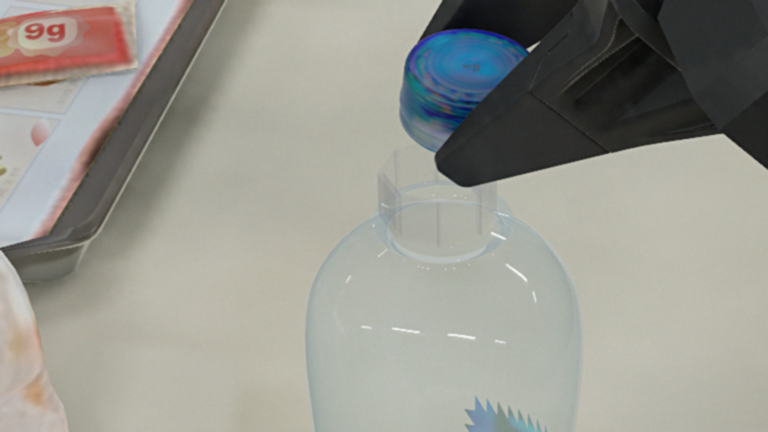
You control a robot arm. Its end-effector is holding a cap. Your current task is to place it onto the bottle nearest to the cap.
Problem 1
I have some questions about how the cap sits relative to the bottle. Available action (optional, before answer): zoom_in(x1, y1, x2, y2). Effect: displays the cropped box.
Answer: zoom_in(320, 0, 630, 310)
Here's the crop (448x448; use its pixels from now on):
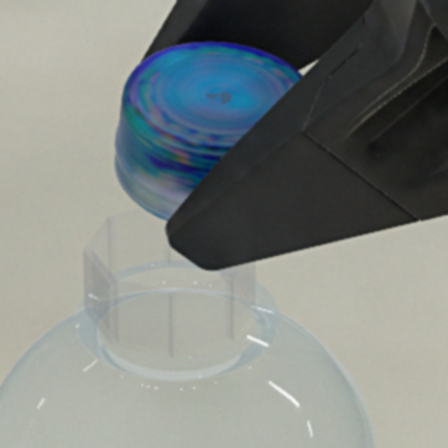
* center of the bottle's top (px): [169, 247]
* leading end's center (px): [212, 171]
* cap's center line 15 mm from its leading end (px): [220, 97]
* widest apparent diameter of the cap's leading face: 198 px
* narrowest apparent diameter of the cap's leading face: 119 px
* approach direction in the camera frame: [0.02, 0.82, 0.57]
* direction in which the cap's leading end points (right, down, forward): [-0.06, 0.77, 0.64]
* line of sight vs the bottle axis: 57°
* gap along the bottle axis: 5 mm
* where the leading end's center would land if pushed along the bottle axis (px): [212, 197]
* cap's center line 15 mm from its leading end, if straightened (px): [212, 92]
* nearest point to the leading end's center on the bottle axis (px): [169, 221]
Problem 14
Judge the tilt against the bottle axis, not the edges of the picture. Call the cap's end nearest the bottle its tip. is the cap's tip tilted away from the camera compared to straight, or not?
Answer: yes
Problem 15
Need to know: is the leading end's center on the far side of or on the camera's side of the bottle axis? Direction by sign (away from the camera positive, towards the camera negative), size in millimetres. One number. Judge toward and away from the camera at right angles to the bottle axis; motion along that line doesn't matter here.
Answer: 15
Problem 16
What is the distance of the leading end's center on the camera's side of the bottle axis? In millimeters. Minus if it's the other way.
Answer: -15
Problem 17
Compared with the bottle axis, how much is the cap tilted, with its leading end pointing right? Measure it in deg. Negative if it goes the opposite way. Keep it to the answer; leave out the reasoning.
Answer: -5
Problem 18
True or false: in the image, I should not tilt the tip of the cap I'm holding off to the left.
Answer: True
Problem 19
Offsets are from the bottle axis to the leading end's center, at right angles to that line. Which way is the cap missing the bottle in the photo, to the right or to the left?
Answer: It's missing it to the right.
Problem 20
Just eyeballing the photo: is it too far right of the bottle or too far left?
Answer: It's too far right.
